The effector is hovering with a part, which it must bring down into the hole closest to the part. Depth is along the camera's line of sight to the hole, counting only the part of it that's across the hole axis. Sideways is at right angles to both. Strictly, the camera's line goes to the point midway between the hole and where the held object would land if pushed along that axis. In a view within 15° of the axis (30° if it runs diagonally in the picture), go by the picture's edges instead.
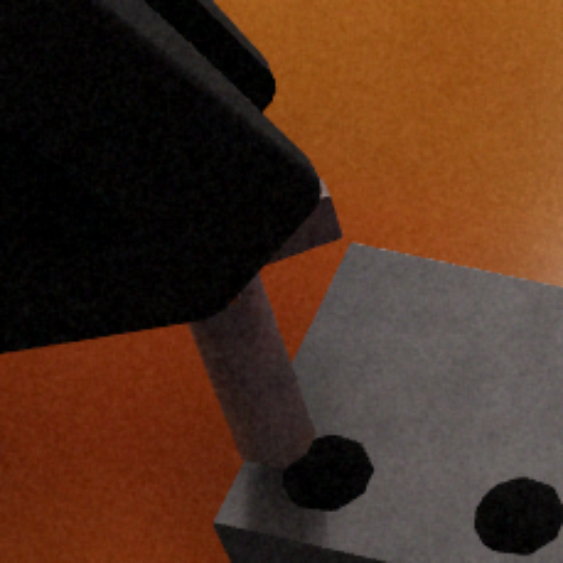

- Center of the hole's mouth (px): [328, 473]
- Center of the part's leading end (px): [275, 437]
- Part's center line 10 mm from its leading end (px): [249, 367]
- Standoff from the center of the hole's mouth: 3.4 mm
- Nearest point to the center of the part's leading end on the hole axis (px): [319, 451]
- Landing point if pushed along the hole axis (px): [285, 459]

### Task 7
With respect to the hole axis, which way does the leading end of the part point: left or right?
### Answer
Left

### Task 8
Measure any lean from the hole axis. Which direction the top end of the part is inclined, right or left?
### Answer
It is inclined to the right.

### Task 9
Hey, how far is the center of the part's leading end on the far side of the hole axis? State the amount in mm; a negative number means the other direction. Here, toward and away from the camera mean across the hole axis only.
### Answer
2.9

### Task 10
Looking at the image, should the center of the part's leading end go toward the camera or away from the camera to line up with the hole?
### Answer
Toward
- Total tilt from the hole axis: 2.0°
